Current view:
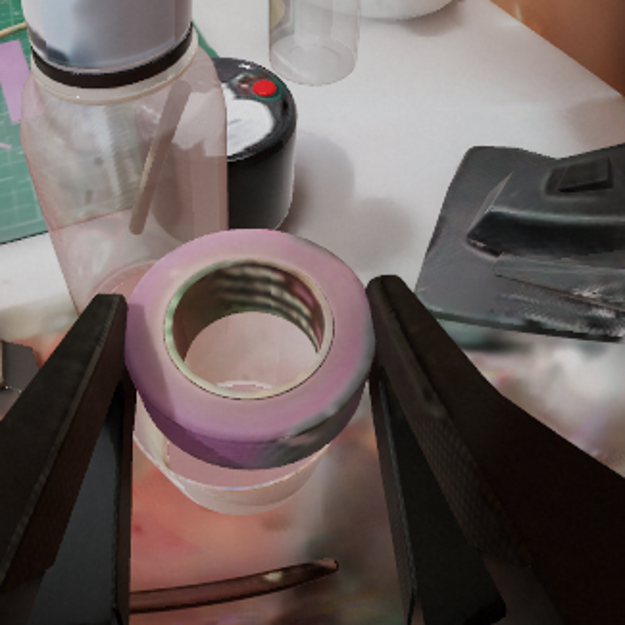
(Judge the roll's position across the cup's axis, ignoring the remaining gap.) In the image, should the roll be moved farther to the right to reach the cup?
No
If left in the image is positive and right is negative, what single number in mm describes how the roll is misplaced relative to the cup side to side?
-4.1 mm
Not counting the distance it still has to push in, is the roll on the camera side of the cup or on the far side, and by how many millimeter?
On the camera side, 10.0 mm.
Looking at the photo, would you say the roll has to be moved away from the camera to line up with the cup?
Yes
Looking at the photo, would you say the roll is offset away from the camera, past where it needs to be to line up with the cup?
No
